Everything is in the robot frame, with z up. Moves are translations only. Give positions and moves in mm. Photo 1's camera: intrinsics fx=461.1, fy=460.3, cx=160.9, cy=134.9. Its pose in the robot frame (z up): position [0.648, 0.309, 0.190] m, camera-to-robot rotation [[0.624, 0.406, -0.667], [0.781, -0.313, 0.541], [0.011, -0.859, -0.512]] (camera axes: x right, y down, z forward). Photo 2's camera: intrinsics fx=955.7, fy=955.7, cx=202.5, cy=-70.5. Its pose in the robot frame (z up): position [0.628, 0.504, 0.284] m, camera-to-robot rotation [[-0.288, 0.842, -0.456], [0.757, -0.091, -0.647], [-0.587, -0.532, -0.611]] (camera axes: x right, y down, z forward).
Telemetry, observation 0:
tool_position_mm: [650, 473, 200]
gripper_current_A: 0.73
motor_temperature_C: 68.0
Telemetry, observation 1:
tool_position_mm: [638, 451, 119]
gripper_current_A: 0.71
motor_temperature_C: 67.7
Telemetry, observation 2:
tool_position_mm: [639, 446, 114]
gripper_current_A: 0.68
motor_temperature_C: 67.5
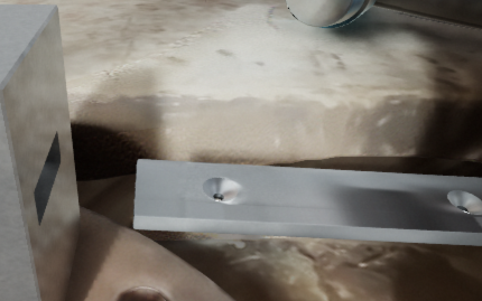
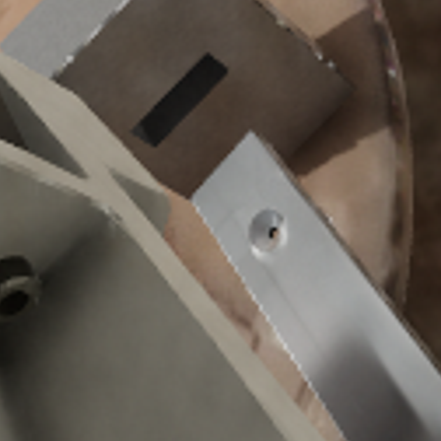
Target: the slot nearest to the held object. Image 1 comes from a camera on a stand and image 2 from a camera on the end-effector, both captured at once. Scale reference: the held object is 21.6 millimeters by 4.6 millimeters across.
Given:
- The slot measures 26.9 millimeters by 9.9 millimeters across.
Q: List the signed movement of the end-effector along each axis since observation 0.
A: [-11, -27, -86]

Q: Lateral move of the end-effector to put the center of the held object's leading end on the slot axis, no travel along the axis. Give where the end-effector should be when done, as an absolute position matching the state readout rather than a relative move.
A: [638, 447, 118]

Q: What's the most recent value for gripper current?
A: 0.68 A
